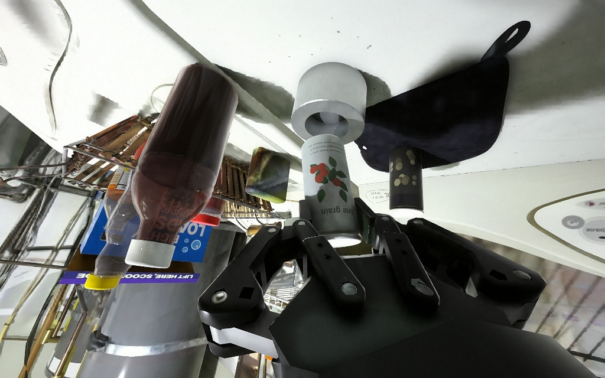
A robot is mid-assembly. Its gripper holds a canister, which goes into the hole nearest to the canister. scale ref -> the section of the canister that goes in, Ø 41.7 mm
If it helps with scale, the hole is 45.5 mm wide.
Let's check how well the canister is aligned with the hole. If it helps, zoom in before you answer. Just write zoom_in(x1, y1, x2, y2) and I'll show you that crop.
zoom_in(150, 50, 390, 290)
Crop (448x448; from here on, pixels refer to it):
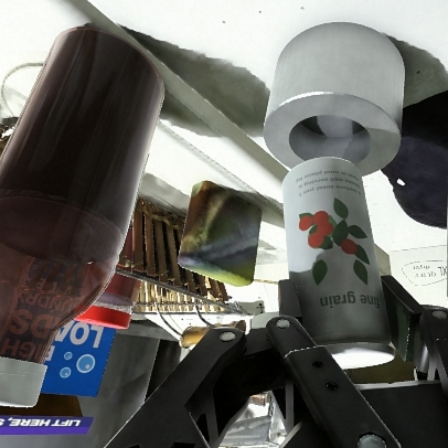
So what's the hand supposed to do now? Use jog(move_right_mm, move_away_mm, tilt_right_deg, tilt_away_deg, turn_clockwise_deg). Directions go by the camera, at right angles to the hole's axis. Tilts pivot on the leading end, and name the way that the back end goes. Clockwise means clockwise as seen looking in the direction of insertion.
jog(1.7, 2.3, -12, 5, 0)
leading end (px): (321, 181)
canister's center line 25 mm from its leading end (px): (325, 223)
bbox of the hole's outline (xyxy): [288, 114, 372, 167]
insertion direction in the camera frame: [0.15, -0.94, 0.32]
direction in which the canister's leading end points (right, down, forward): [-0.05, -0.91, 0.41]
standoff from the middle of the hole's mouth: 25 mm
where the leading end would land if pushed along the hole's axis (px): (326, 141)
